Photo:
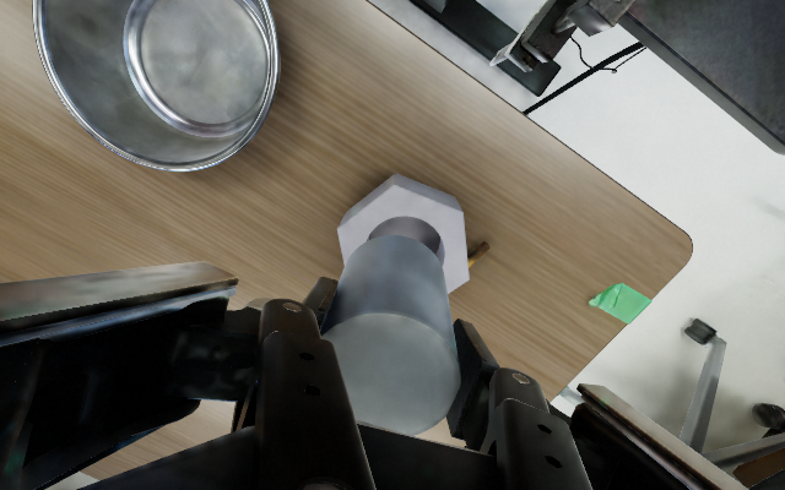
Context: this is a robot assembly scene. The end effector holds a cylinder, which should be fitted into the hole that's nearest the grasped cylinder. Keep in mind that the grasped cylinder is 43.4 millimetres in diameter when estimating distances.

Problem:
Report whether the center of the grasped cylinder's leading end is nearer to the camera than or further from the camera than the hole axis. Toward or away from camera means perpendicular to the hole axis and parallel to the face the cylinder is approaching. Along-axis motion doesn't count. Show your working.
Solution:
Leading end at (393, 282), hole at (404, 255)
Gap along the axis ≈ 64.8 mm
Pushed straight in, it lands at (396, 235)
Its miss has a component of 19.0 px nearer to the camera
Scale that way ≈ 1.62 px/mm
Offset = 19.0 / 1.62 = 11.7 mm
Answer: nearer
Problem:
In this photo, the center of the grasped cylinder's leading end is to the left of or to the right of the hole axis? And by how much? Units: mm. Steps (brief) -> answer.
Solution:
Leading end at (393, 282), hole at (404, 255)
Gap along the axis ≈ 64.8 mm
Pushed straight in, it lands at (396, 235)
Its miss has a component of 8.2 px to the left
Scale that way ≈ 1.72 px/mm
Offset = 8.2 / 1.72 = 4.8 mm
Answer: 4.8 mm left
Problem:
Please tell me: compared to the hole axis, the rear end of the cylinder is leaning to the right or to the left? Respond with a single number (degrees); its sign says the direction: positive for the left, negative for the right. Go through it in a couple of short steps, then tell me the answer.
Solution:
Leading end at (393, 282)
50 mm back along its center line: (385, 355)
If it were straight, that would be at (388, 351)
The difference has a component of 2.9 px to the left
At about 3.26 px/mm, that's 2.9 / 3.26 = 0.9 mm
Its rear end leans asin(0.9 / 50) = 1° that way, so its leading end points to the right
Answer: +1
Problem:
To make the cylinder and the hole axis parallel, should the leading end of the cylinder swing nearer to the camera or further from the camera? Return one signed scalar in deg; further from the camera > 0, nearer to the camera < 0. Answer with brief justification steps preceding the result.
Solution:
If it were straight, the cylinder would be seen about 25° from end-on
It's seen about 26° from end-on
Its rear end leans 26 - 25 = 1° further from the camera, so its leading end points nearer to the camera
Answer: +1
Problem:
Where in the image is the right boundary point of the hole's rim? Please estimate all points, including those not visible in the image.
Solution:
(444, 256)
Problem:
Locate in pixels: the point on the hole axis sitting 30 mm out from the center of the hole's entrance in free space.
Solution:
(404, 275)
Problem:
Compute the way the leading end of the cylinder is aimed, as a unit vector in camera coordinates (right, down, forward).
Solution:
[0.05, -0.35, 0.93]
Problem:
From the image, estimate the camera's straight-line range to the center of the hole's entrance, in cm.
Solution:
23.4 cm
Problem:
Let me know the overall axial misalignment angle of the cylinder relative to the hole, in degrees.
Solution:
2
